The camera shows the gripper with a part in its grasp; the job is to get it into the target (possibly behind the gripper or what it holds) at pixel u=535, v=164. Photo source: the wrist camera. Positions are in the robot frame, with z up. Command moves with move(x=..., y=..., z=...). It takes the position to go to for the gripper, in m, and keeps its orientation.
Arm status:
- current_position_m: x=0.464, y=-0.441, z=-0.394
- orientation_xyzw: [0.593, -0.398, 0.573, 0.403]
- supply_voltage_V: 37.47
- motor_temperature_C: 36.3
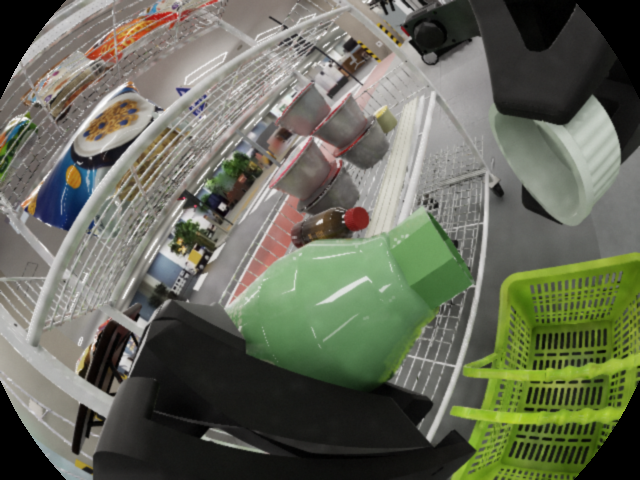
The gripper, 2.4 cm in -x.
move(x=0.440, y=-0.441, z=-0.394)
